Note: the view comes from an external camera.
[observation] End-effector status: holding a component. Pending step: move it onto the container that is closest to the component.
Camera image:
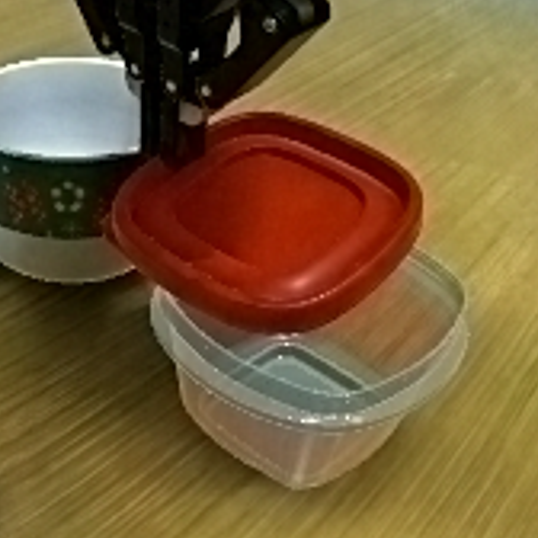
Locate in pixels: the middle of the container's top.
(318, 286)
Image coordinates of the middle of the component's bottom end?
(263, 220)
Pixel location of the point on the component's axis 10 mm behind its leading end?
(263, 201)
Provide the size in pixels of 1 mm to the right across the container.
2.5
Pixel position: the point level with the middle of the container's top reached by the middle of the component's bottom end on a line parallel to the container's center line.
(260, 244)
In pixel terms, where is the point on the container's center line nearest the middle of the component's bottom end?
(323, 261)
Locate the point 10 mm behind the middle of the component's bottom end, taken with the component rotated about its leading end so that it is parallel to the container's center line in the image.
(266, 199)
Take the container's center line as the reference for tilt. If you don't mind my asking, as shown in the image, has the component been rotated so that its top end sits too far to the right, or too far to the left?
Its top end sits 4.3° too far to the left.
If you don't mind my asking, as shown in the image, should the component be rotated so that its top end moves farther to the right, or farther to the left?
Its top end should move 4.3° farther to the right.
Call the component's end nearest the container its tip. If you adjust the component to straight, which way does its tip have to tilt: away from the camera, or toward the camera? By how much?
Toward the camera, 8.4 degrees
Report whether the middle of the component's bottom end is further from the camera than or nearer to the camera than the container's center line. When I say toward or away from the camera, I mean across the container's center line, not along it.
Further
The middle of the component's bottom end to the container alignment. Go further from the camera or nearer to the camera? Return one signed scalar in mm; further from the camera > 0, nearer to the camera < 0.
-23
